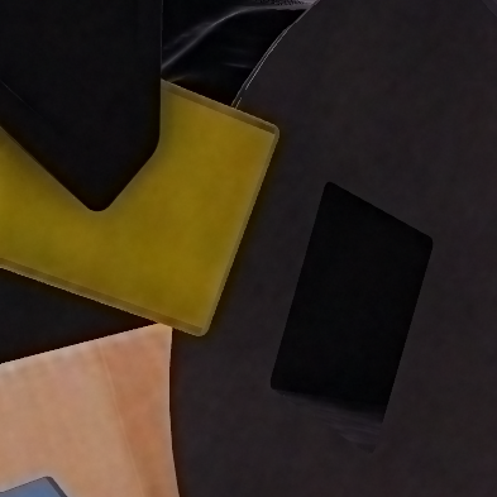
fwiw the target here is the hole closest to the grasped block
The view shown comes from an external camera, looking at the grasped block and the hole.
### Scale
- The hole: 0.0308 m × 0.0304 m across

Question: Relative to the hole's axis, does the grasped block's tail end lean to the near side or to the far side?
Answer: Near side
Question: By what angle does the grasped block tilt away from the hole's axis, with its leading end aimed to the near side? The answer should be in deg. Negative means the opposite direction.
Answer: -3
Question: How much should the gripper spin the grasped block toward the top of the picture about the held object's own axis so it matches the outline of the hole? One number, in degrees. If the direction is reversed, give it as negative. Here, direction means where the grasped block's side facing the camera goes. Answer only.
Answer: -6
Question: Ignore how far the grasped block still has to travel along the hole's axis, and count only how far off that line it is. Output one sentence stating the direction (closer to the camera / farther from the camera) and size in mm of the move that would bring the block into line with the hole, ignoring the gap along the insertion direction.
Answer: Move it 4 mm closer to the camera.
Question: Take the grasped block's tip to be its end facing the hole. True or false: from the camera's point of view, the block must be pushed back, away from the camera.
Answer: False
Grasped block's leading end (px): [192, 214]
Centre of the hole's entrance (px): [349, 315]
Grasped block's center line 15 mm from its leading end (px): [99, 180]
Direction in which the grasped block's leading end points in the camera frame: [0.72, 0.27, 0.63]
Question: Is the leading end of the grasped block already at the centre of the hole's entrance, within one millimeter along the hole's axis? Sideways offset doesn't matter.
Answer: No
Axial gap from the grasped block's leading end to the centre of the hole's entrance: 25 mm
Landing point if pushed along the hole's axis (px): [347, 242]
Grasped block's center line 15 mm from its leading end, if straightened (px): [92, 197]
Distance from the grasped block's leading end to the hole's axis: 10 mm
